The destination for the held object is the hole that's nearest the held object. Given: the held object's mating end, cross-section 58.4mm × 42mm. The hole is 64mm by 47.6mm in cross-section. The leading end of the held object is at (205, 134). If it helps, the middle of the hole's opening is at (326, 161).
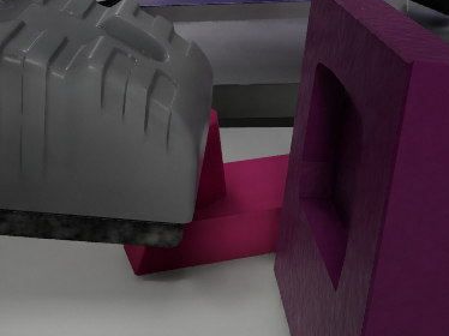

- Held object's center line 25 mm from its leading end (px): (114, 125)
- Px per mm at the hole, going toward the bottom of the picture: 3.6
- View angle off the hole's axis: 76 deg
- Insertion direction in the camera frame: [0.95, 0.08, 0.30]
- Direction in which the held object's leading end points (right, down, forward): [0.97, 0.12, 0.19]
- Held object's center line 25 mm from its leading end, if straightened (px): (113, 128)
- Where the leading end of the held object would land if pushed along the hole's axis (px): (316, 141)
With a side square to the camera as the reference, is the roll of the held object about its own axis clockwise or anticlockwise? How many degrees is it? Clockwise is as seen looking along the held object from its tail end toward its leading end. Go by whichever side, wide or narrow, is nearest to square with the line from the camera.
27 deg clockwise
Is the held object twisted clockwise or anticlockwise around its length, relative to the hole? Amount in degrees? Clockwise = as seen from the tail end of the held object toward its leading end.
7 deg clockwise
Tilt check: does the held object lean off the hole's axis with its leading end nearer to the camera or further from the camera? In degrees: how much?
6 deg nearer
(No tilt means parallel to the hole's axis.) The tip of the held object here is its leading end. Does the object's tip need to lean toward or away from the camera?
It needs to lean away from the camera.
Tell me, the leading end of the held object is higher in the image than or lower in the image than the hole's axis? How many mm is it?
5.6 mm higher
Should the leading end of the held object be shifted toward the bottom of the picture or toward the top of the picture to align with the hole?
Down
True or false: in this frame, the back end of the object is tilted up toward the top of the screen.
True
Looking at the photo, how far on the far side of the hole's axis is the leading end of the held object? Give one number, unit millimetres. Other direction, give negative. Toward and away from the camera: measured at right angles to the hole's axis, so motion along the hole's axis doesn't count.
+15.0
